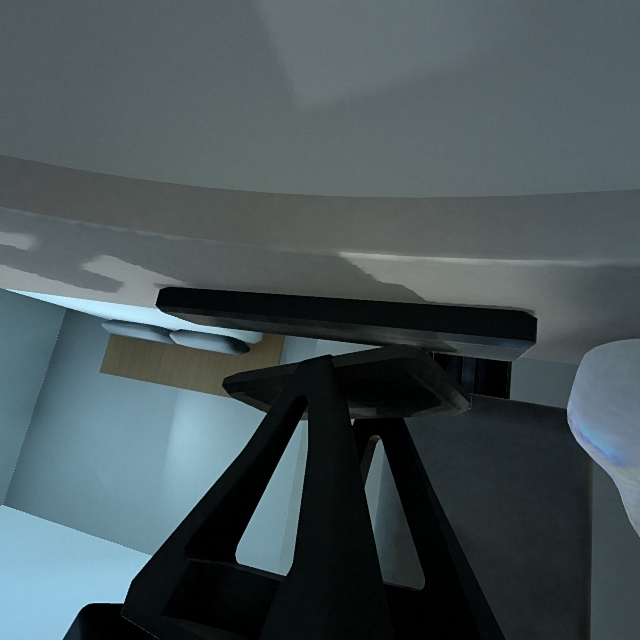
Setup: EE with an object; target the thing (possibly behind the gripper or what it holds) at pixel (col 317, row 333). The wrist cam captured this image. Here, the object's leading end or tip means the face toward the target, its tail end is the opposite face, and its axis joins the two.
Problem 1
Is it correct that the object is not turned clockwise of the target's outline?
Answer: Yes
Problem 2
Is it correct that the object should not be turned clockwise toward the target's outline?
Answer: No
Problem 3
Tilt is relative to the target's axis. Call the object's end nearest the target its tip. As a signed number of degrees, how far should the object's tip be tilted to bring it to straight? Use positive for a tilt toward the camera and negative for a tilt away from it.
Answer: +19°
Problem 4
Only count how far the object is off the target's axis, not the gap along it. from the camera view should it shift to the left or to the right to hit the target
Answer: to the left
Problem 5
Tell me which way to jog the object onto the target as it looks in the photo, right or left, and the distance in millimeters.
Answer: Left, 9.1 millimeters
